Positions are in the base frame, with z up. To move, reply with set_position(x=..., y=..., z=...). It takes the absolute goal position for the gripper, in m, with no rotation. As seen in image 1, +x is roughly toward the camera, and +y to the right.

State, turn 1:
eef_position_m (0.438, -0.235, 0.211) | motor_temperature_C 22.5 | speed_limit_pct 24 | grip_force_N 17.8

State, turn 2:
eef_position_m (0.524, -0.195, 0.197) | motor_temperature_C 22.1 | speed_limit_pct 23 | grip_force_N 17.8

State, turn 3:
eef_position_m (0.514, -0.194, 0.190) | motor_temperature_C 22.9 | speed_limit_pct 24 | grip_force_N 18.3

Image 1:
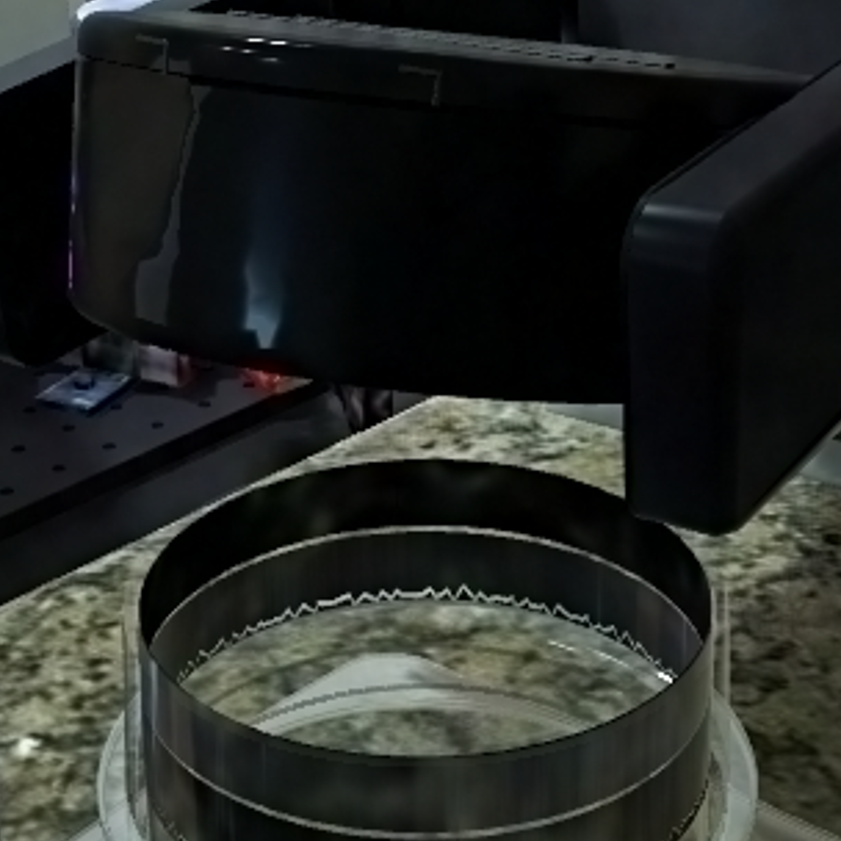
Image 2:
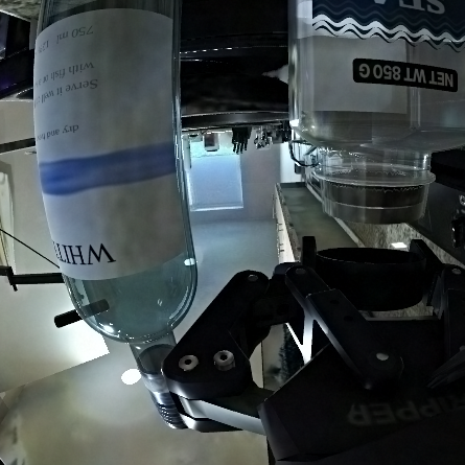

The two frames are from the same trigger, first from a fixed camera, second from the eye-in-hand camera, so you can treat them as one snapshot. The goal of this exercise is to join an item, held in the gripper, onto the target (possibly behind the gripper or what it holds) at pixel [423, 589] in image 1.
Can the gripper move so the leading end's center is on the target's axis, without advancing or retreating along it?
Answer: set_position(x=0.516, y=-0.195, z=0.190)
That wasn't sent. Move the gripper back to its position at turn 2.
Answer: set_position(x=0.524, y=-0.195, z=0.197)
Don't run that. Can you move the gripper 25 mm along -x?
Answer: set_position(x=0.489, y=-0.194, z=0.190)
